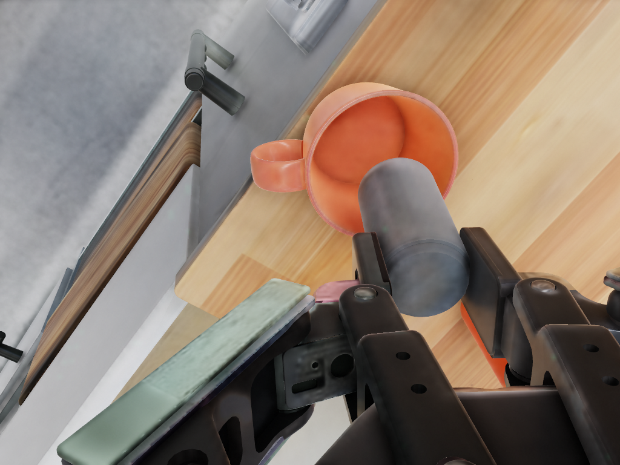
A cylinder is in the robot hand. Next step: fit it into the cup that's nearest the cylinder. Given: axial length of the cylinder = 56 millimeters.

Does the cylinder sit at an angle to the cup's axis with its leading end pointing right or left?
Right
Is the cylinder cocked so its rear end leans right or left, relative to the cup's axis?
Left
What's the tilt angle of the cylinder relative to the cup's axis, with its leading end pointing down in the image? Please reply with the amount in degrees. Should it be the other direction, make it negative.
-5.1
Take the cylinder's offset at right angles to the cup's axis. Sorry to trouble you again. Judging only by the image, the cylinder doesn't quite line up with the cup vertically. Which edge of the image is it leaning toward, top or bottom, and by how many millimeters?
Bottom, 6 mm
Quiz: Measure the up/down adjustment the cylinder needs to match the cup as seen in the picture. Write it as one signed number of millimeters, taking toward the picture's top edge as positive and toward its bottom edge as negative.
+6 mm
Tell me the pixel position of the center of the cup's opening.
(383, 169)
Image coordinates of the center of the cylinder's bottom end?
(396, 192)
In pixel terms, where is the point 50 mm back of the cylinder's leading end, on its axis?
(422, 275)
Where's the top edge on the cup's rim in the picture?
(388, 95)
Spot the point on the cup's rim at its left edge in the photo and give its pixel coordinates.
(310, 174)
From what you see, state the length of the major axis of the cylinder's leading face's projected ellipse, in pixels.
79 px
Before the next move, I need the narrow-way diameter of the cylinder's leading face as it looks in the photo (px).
67 px
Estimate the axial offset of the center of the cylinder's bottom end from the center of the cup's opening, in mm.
7 mm
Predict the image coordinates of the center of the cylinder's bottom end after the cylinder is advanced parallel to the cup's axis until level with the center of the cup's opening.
(390, 184)
